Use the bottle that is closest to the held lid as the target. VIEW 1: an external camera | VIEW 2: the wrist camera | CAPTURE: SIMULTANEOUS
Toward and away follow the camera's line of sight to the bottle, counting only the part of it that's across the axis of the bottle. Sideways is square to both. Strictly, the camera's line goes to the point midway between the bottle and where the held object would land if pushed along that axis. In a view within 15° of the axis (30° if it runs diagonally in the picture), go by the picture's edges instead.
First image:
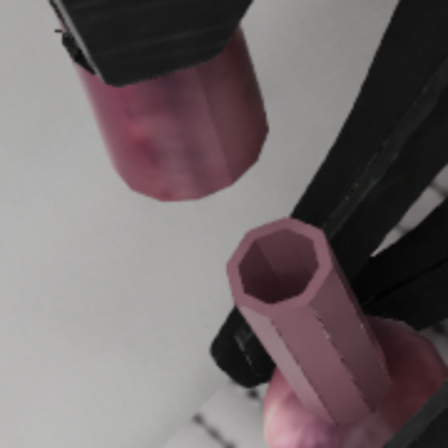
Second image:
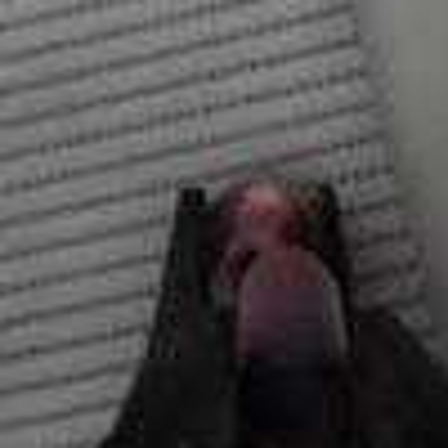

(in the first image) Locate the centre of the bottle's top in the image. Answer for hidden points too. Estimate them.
(278, 265)

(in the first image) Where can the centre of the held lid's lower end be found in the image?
(191, 143)

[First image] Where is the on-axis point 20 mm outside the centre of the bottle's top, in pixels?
(215, 157)

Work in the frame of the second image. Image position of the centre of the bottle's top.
(250, 275)

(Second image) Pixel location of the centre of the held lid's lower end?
(289, 292)

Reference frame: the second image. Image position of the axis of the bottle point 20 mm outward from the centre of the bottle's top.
(244, 305)

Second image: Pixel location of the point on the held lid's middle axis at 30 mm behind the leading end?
(294, 395)

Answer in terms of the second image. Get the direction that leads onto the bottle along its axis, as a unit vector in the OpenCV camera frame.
[0.05, 0.04, 1.00]

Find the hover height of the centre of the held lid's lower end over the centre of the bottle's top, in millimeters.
15.4 mm

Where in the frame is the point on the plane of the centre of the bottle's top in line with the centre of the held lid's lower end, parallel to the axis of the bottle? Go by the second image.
(288, 270)

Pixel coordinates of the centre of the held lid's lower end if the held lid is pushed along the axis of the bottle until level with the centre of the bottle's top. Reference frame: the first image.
(241, 226)

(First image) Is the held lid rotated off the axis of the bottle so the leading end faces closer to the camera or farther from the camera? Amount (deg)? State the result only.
Closer, 1°

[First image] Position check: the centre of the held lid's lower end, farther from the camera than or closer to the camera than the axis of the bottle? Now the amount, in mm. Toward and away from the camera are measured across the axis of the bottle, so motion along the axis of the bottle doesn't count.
Farther, 7.2 mm

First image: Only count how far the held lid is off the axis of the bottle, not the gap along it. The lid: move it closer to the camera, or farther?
Closer

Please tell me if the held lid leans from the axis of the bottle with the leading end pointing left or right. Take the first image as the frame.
Left

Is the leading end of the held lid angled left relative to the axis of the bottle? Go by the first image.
Yes
